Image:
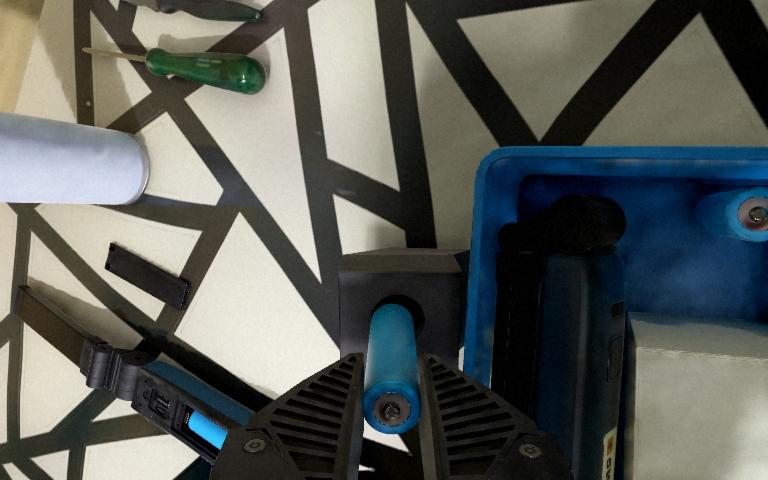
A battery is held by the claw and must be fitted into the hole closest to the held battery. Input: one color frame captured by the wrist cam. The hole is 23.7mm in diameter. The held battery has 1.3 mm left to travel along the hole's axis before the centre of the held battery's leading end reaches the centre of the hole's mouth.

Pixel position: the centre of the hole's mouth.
(397, 320)

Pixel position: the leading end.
(392, 323)

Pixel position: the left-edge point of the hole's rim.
(370, 322)

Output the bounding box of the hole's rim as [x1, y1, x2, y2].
[370, 294, 424, 345]

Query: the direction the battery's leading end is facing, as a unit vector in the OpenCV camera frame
[0.02, -0.24, 0.97]

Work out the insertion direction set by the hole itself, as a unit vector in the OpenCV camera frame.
[0.00, -0.23, 0.97]

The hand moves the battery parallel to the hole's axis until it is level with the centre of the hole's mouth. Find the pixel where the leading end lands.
(392, 321)

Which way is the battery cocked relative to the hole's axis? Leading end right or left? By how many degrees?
1° right

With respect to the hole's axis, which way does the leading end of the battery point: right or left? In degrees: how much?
1° right
